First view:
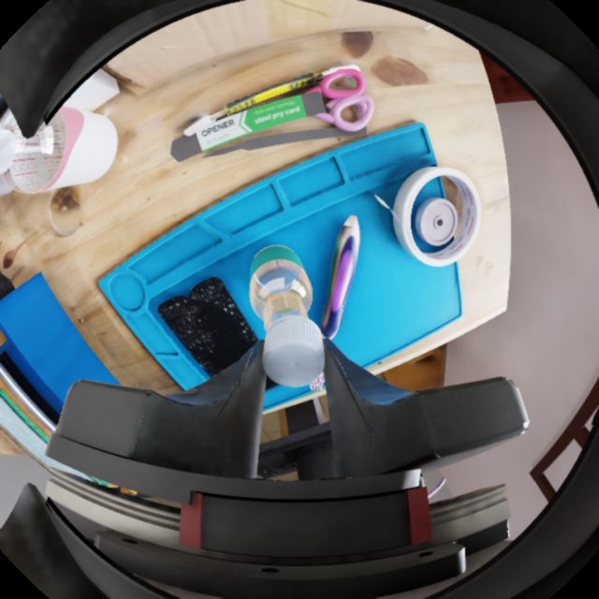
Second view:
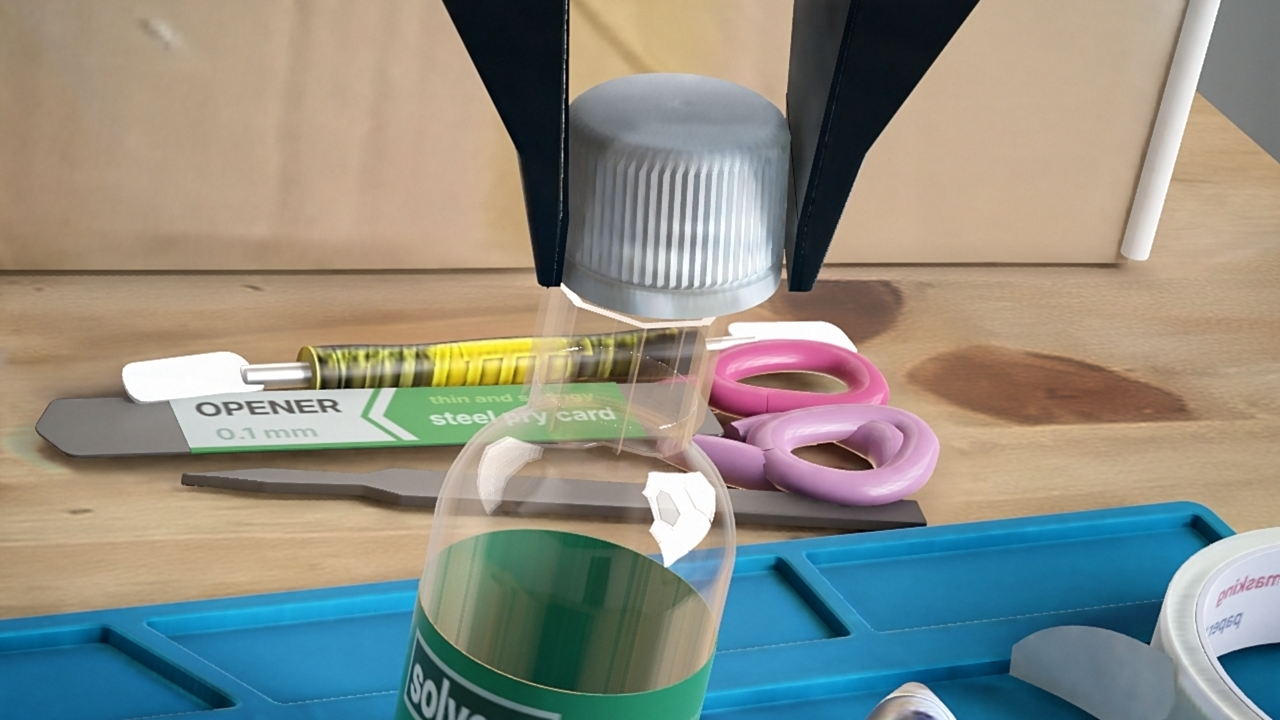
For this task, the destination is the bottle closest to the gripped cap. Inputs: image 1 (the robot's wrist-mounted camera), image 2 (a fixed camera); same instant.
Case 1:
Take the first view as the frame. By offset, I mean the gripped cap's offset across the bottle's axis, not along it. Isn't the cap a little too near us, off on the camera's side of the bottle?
No
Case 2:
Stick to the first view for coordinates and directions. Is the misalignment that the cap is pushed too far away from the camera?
Yes
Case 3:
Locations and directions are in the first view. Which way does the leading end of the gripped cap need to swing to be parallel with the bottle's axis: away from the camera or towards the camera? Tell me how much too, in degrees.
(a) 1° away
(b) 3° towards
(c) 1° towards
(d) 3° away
b
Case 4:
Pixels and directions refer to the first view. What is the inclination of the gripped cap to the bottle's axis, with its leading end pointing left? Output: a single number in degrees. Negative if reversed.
-8
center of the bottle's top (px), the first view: (287, 327)
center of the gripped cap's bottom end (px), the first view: (293, 339)
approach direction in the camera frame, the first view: [-0.15, -0.45, 0.88]
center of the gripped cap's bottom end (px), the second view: (667, 269)
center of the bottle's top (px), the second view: (639, 284)
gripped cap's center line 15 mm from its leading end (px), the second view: (673, 170)
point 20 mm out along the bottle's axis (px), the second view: (666, 157)
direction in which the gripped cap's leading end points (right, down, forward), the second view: [-0.05, 0.89, 0.45]
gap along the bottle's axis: 5.4 mm
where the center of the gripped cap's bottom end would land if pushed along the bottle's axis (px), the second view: (660, 303)
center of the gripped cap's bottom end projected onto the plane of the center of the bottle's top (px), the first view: (292, 334)
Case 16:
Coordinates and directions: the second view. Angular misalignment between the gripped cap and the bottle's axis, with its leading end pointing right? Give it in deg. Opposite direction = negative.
8
